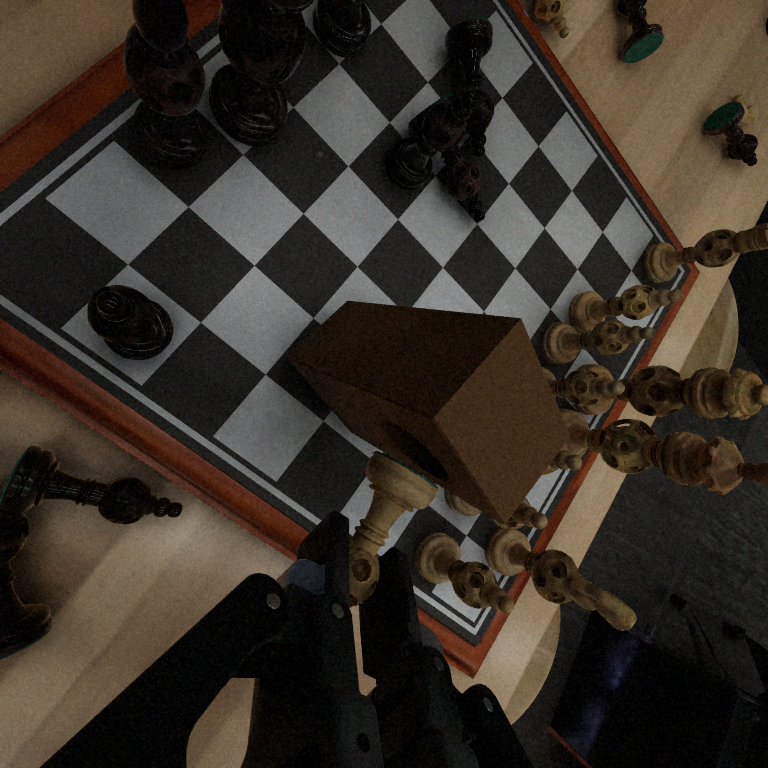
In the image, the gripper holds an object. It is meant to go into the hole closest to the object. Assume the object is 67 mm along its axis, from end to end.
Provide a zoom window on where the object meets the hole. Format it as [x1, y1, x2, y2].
[250, 390, 520, 660]
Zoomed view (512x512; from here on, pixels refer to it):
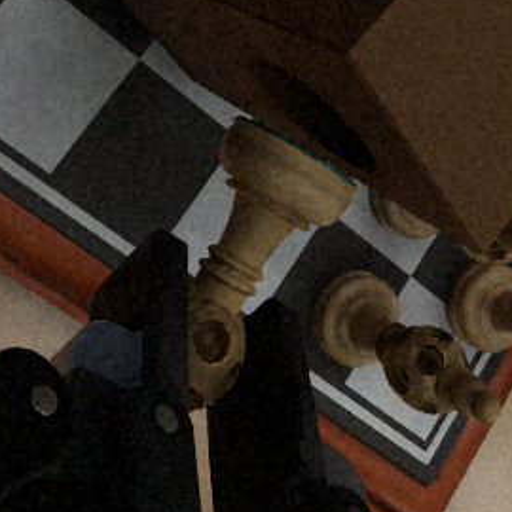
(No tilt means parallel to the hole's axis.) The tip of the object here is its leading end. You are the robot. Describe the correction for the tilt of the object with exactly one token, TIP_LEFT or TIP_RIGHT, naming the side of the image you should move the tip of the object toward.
TIP_RIGHT
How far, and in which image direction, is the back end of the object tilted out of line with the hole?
11.9° to the right
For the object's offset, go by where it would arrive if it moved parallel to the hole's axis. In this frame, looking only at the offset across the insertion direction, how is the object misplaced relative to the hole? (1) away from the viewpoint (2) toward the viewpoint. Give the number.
1
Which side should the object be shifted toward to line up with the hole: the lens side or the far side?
the lens side
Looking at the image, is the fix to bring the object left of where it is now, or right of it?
The fix is to bring it left.
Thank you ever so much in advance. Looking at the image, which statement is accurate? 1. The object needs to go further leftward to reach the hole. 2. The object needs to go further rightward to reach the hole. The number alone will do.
1
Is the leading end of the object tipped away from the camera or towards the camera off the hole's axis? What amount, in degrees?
3.6 degrees towards
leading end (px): (296, 150)
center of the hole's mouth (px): (310, 115)
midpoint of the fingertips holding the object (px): (196, 300)
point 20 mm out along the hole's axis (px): (244, 191)
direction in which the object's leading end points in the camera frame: [0.50, -0.83, 0.25]
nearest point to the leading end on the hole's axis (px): (289, 139)
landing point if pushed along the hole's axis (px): (317, 125)
